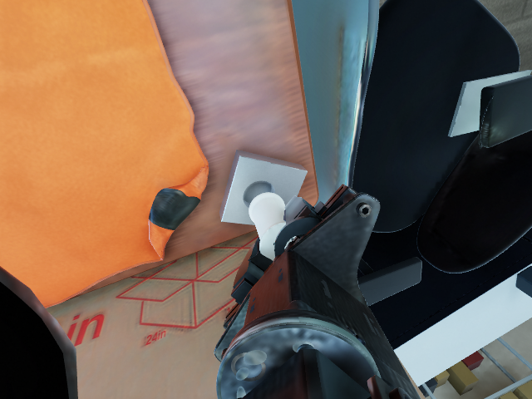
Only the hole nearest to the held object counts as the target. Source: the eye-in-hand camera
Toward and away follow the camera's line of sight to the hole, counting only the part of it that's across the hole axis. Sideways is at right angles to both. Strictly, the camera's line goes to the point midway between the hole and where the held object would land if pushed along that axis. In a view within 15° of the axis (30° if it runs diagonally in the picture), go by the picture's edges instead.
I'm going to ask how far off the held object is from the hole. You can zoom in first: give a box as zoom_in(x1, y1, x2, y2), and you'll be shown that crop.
zoom_in(230, 160, 330, 260)
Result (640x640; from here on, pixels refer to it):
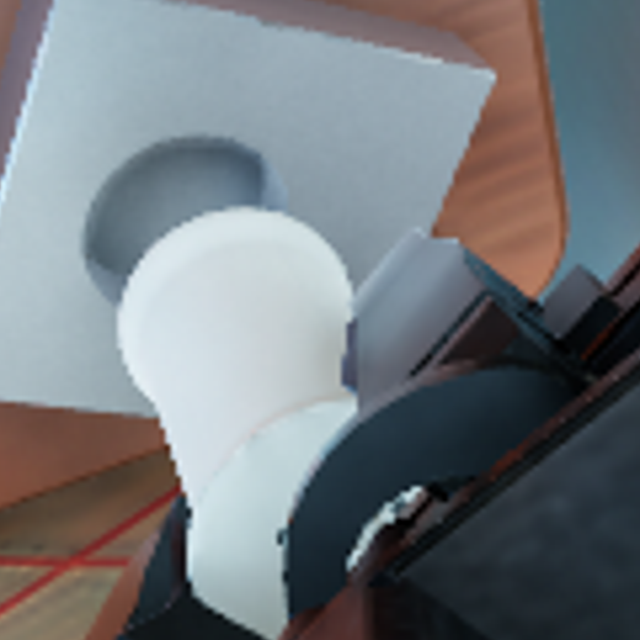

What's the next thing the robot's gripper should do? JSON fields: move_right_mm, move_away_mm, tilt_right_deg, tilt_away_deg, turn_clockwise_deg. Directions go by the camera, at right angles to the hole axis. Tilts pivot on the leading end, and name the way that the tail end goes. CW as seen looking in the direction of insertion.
{"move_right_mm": -0.2, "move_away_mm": 3.6, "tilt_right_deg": 1, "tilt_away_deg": 7, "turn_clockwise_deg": 0}

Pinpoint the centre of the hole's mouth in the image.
(188, 232)

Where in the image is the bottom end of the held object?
(233, 314)

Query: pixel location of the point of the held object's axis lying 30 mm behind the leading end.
(294, 437)

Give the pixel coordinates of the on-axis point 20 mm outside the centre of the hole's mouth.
(227, 305)

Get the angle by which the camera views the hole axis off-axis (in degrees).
32°

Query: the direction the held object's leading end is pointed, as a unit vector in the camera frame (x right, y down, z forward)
[-0.21, -0.40, 0.89]

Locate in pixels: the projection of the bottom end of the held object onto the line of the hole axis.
(243, 336)

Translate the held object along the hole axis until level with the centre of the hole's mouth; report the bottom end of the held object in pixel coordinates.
(178, 211)
